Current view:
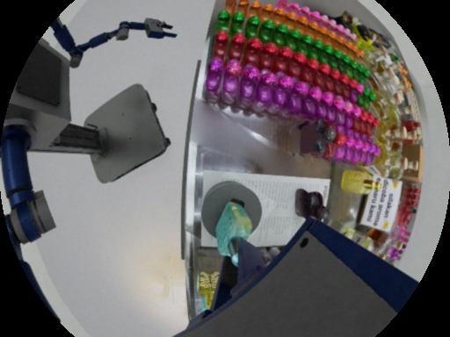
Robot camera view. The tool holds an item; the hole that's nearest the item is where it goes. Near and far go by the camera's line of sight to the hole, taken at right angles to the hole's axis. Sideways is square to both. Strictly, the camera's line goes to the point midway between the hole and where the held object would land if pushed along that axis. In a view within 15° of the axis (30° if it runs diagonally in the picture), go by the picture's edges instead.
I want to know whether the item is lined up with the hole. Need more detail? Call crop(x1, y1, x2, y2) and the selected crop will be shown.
crop(160, 160, 260, 260)
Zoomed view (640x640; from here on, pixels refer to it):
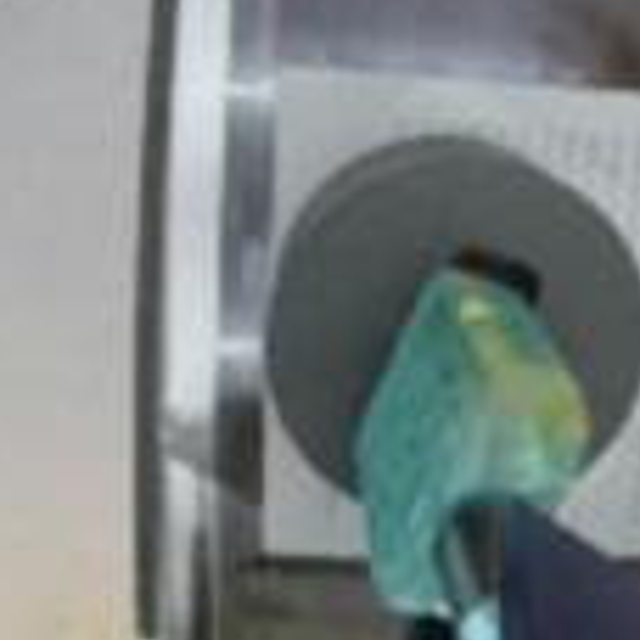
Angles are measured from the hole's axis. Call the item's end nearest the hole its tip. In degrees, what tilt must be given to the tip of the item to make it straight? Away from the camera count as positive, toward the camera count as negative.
+4°
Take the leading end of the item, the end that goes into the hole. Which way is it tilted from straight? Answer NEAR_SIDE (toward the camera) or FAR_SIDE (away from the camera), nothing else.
NEAR_SIDE
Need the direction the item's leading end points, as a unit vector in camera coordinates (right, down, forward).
[-0.11, -0.12, 0.99]
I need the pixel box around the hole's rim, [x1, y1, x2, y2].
[377, 240, 549, 457]
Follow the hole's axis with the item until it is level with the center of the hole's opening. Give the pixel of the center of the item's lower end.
[429, 349]
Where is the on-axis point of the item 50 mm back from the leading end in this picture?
[468, 472]
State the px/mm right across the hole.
3.5
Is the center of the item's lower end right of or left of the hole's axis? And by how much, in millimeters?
Left, 8.7 mm
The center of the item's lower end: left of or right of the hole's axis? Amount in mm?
Left, 8.7 mm
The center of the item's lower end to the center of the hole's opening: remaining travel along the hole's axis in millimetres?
Can't tell exactly from this far: about 3 to 33 mm. A closer look would help.
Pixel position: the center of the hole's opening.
[463, 353]
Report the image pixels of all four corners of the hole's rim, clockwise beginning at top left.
[458, 240], [549, 273], [467, 457], [377, 428]
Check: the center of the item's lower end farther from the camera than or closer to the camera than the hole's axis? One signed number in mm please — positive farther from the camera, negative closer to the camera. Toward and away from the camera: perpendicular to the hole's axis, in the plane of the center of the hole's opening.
-4.8
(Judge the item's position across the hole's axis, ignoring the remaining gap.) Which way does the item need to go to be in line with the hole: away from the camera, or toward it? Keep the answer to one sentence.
It needs to go away from the camera.
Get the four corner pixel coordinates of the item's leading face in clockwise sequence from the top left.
[435, 260], [531, 295], [440, 480], [348, 452]
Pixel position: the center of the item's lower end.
[438, 376]
